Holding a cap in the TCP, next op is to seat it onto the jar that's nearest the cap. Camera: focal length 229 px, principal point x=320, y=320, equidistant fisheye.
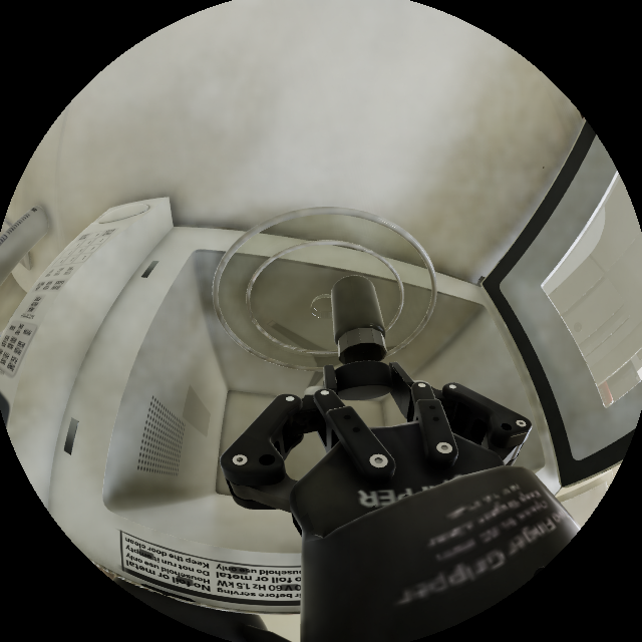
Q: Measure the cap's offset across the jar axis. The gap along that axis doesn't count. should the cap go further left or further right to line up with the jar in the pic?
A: further right
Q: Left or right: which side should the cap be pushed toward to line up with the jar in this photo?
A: right
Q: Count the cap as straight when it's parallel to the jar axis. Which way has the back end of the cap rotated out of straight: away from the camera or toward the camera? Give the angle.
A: Away from the camera, 6°
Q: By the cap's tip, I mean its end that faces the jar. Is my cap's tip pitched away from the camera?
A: No.
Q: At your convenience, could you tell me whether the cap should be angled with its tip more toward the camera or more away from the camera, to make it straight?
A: Away
